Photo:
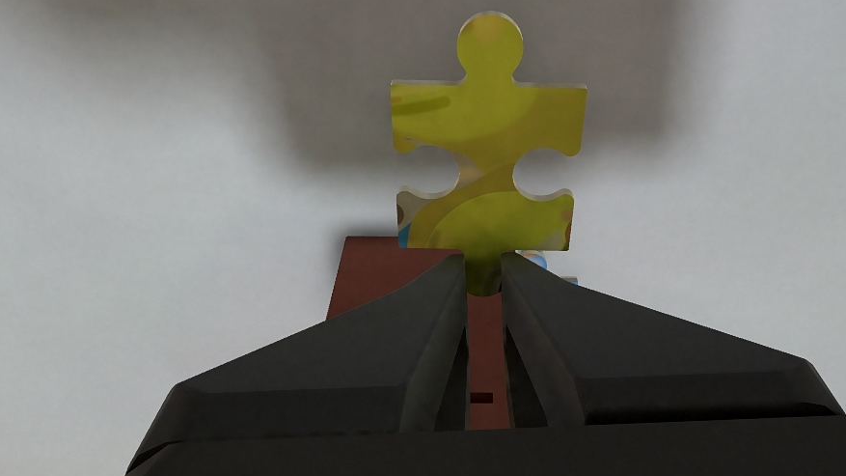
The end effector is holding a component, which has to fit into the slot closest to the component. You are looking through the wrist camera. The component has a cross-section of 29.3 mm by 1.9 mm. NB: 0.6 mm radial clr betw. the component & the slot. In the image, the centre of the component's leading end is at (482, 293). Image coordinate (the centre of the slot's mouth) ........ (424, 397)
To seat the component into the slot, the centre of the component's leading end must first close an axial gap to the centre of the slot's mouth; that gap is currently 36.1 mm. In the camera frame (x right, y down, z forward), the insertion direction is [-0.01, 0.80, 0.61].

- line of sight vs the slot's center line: 43 degrees
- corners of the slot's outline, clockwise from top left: (355, 391), (492, 392), (493, 403), (354, 402)
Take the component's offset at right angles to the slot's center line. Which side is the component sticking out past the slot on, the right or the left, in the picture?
right
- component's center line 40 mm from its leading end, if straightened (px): (487, 82)
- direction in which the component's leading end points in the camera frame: [-0.02, 0.81, 0.59]
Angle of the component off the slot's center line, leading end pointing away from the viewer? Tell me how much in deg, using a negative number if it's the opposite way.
-1
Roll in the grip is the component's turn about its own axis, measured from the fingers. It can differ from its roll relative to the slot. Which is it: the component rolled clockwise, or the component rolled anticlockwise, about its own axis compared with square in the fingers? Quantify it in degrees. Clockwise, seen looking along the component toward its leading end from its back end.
clockwise, 1 degree
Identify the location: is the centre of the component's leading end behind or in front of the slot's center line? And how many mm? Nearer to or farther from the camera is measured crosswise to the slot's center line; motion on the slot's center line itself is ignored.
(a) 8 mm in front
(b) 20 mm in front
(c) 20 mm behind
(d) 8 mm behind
a
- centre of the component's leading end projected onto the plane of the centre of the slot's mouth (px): (479, 425)
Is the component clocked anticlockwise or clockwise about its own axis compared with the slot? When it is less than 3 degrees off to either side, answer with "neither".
neither
